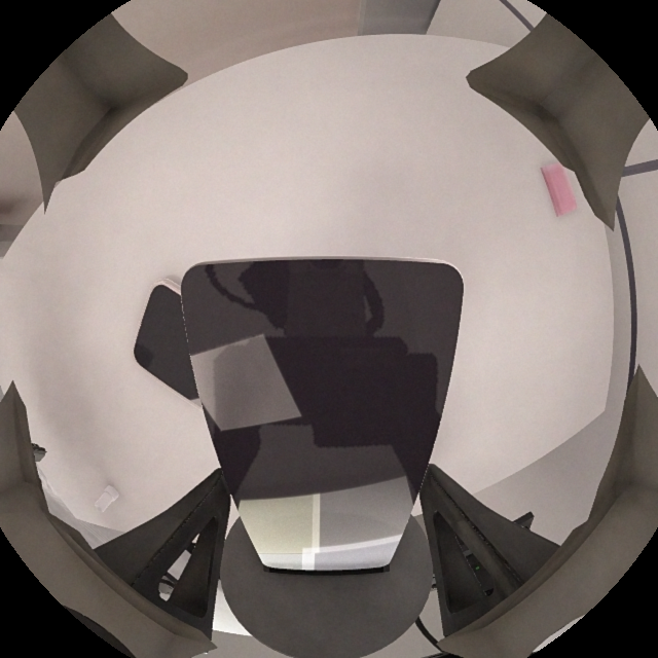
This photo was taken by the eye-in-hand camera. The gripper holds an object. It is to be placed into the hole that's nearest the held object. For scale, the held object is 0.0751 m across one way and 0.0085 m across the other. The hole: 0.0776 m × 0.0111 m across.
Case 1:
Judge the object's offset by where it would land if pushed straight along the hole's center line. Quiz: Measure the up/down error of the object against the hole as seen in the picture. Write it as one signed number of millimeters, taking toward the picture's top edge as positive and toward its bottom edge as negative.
+2 mm
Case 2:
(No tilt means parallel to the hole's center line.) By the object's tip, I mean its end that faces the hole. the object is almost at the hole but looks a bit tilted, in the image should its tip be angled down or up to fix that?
its tip should be angled up.
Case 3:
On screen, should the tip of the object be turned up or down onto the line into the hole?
up
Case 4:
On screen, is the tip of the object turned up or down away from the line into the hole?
down
